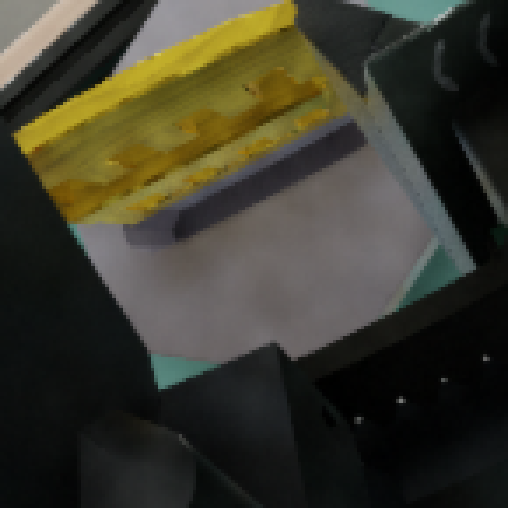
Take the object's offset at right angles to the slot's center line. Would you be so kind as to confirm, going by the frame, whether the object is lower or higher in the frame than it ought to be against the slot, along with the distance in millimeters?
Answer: Higher, 4 mm

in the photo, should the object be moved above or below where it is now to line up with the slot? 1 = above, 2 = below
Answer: 2
